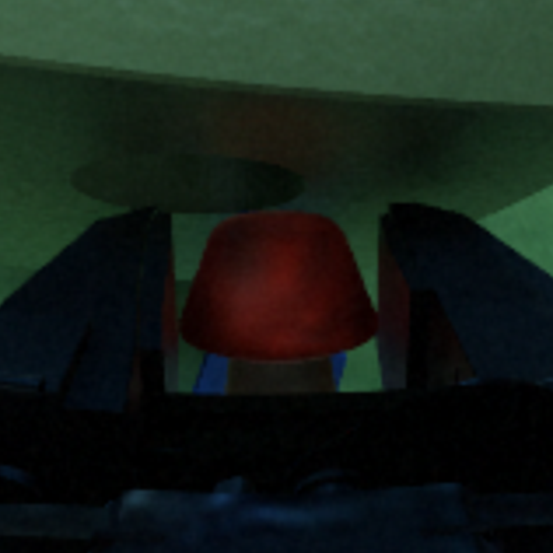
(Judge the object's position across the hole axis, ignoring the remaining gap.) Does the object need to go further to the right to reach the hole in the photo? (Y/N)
N
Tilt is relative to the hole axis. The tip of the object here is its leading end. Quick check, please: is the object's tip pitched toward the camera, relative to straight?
Yes
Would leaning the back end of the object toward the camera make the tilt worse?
No
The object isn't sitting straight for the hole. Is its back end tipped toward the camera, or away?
Away
